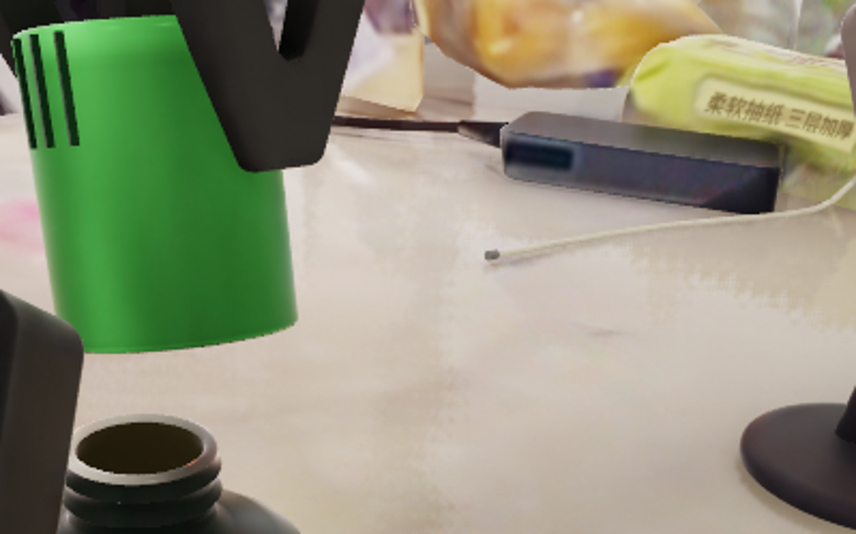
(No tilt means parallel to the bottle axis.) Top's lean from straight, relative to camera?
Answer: 14° away from the camera.

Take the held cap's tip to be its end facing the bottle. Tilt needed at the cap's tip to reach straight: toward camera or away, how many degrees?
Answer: Away, 14°

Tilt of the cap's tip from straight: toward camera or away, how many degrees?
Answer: Toward, 14°

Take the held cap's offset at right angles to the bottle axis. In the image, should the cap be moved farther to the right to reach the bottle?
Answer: No

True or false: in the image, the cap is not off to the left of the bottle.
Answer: True

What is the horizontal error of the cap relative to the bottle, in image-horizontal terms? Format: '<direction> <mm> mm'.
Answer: right 7 mm

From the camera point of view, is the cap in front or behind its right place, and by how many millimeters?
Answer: In front, 4 mm

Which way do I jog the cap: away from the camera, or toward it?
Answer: away

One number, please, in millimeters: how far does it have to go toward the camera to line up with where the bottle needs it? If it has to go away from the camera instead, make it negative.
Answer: -4 mm

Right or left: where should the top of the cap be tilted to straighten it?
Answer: right

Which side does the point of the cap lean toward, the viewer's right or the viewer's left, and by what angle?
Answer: The viewer's right, 5°
